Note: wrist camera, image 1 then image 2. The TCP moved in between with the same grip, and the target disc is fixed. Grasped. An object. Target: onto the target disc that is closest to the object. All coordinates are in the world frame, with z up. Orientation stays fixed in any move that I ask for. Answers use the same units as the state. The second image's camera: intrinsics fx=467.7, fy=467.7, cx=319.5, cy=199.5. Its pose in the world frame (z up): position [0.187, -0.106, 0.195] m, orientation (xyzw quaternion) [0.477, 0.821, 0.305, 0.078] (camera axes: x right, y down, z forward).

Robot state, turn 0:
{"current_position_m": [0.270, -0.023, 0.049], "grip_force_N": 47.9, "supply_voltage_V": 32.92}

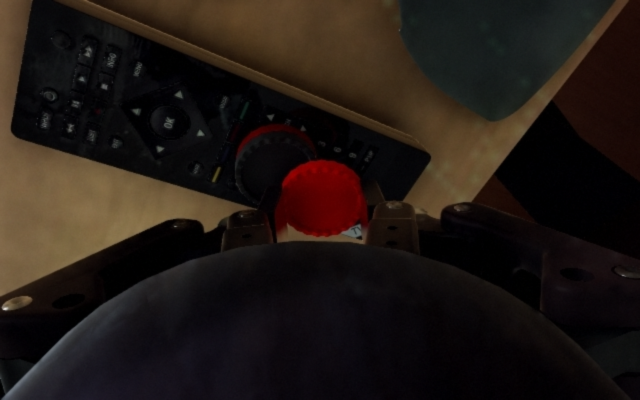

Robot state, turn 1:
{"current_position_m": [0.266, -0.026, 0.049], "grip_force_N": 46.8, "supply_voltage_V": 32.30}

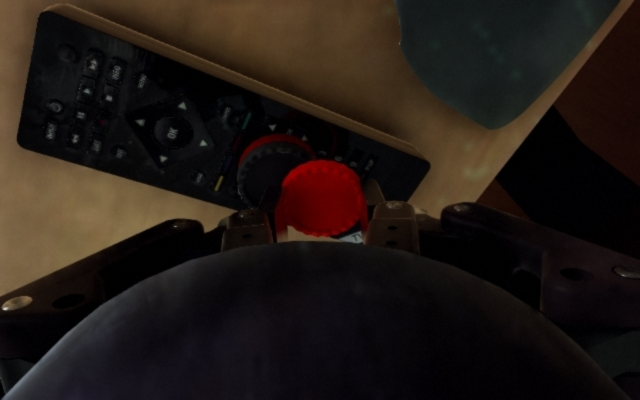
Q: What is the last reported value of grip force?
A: 46.8 N
